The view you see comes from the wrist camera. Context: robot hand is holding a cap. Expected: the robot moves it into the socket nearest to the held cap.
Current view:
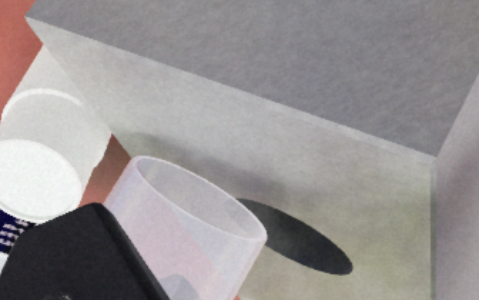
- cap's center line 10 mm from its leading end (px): (167, 253)
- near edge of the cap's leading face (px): (204, 178)
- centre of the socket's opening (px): (287, 238)
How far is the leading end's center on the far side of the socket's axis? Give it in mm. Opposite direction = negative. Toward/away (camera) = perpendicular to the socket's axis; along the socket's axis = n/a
-12.2
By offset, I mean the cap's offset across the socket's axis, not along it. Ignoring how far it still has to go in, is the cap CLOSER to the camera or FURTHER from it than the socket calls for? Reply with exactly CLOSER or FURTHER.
CLOSER
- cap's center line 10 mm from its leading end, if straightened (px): (167, 253)
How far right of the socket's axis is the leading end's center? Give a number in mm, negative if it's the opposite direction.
-16.2
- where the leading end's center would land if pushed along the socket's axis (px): (215, 173)
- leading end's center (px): (199, 200)
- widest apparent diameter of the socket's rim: 145 px
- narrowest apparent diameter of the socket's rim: 39 px
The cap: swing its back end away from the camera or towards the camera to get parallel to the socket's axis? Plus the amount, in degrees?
0°
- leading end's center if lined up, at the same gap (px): (274, 263)
